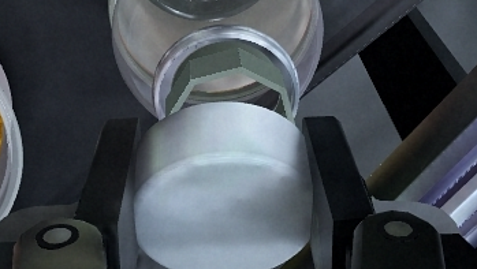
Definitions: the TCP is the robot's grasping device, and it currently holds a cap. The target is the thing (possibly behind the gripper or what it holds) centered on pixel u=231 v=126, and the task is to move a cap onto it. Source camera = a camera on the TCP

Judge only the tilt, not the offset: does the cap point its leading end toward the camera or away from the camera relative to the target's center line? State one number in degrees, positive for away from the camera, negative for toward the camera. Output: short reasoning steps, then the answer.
Leading end at (221, 167)
10 mm back along its center line: (224, 208)
If it were straight, that would be at (224, 197)
The difference has a component of 11.8 px away from the camera
At about 4.6 px/mm, that's 11.8 / 4.6 = 2.6 mm
Its back end leans asin(2.6 / 10) = 15° that way, so its leading end points toward the camera
So: -15
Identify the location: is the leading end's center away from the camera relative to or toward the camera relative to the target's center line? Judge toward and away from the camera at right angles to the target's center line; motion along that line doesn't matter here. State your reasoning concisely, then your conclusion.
Leading end at (221, 167), target at (231, 126)
Gap along the axis ≈ 23.0 mm
Pushed straight on, it lands at (215, 109)
Its miss has a component of 18.3 px toward the camera
Scale that way ≈ 4.01 px/mm
Offset = 18.3 / 4.01 = 4.6 mm
So: toward
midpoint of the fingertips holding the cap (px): (222, 163)
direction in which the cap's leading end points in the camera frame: [-0.05, -0.63, 0.77]
